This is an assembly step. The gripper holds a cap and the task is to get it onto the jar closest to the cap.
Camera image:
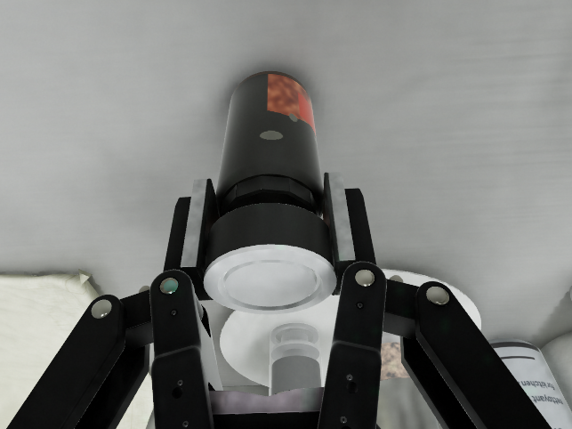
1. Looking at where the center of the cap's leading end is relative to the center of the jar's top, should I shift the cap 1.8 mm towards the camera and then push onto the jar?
Not yet. That move goes the wrong way. Tilt the cap's tail end 7° towards the camera, pivoting on its leading end. Shift the cap 1.8 mm away from the camera. Then guide it straight on.
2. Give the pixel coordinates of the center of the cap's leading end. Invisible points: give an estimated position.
[269, 242]
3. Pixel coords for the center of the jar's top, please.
[269, 226]
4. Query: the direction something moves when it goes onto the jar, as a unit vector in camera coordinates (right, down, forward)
[0.00, -0.71, 0.70]
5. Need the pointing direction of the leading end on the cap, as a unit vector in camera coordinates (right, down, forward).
[-0.02, -0.79, 0.62]
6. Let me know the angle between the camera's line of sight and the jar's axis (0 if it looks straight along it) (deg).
46
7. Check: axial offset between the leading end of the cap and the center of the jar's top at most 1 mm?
No
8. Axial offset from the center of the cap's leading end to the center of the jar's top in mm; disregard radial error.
8.9 mm
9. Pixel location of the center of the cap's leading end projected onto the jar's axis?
[269, 245]
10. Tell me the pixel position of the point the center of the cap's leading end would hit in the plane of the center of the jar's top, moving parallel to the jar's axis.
[270, 223]
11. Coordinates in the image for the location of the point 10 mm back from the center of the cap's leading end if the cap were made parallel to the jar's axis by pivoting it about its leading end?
[269, 266]
